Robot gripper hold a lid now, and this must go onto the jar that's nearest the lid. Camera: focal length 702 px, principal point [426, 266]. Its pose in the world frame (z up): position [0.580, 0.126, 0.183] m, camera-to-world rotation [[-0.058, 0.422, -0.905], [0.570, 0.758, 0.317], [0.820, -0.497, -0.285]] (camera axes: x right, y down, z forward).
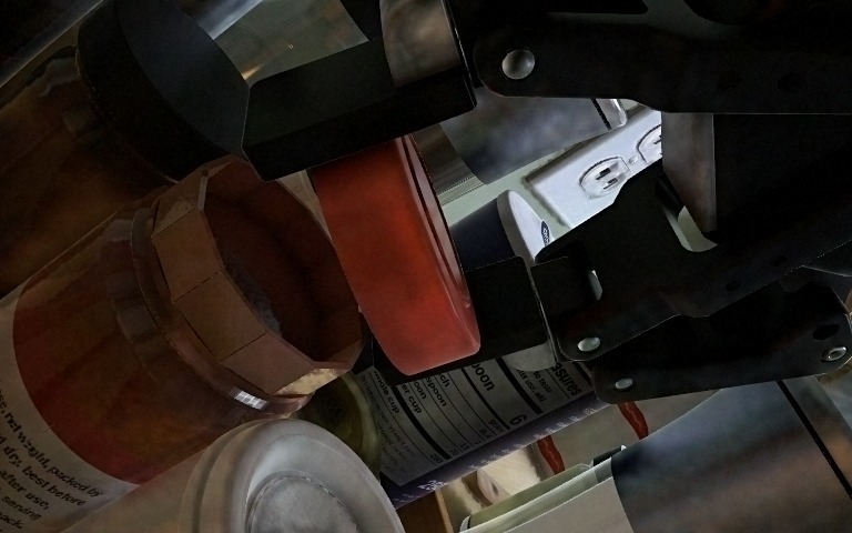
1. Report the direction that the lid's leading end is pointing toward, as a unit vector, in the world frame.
[0.10, -0.24, -0.97]

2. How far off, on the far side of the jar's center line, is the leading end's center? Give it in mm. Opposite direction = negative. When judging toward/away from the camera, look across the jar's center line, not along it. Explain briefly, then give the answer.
Leading end at [364, 240], jar at [291, 260]
Gap along the axis ≈ 14.2 mm
Pushed straight on, it lands at [308, 276]
Its miss has a component of 5.0 px further from the camera
Scale that way ≈ 2.16 px/mm
Offset = 5.0 / 2.16 = 2.3 mm
Answer: 2.3

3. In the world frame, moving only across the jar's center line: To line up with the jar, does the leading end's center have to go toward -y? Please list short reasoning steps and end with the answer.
Move toward the bottom of the picture ≈ -4.6 mm, along [0.24, 0.97, 0.00]
Move further from the camera ≈ -2.3 mm, along [-0.97, 0.24, 0.00]
y: -4.6 × 0.97 + -2.3 × 0.24 = -5.0 mm
Answer: yes

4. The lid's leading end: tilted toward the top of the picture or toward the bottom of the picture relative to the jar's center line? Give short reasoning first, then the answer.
Leading end at [364, 240]
10 mm back along its center line: [411, 223]
If it were straight, that would be at [405, 214]
The difference has a component of 11.0 px toward the bottom of the picture
At about 5.18 px/mm, that's 11.0 / 5.18 = 2.1 mm
Its tail end leans asin(2.1 / 10) = 12° that way, so its leading end points toward the top of the picture
Answer: up

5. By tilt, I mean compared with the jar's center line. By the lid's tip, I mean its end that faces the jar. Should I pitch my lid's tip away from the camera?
Yes.

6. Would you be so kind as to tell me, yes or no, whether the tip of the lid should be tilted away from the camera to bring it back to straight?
Yes

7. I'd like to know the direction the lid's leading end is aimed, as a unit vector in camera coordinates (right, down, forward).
[-0.93, 0.34, 0.11]

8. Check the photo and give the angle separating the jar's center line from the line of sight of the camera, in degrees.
65°
